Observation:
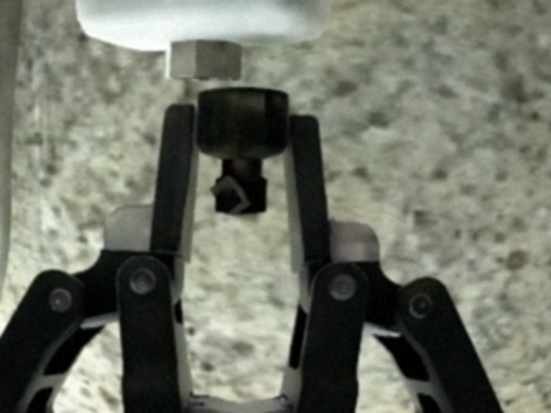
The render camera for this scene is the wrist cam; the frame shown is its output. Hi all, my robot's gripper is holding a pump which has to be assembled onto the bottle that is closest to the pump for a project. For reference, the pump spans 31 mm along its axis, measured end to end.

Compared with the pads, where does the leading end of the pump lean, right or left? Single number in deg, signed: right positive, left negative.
0
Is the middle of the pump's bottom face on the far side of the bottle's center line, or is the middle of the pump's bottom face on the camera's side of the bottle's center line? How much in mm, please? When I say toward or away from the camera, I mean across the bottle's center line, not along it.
Can't tell exactly from this view: somewhere between 23.0 mm to the camera's side and 7.0 mm to the far side. I'd look again from closer, or from another side.
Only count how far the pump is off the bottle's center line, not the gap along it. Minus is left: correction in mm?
-10.6 mm
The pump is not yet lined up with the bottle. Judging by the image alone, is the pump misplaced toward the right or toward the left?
Toward the right
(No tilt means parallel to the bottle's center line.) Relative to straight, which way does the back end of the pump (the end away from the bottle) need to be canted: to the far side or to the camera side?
Far side
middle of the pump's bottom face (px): [243, 93]
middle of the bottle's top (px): [202, 78]
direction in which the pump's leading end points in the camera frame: [0.03, -1.00, 0.10]
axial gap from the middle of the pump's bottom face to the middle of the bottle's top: 3.6 mm
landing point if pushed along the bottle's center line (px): [243, 79]
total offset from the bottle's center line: 10.9 mm
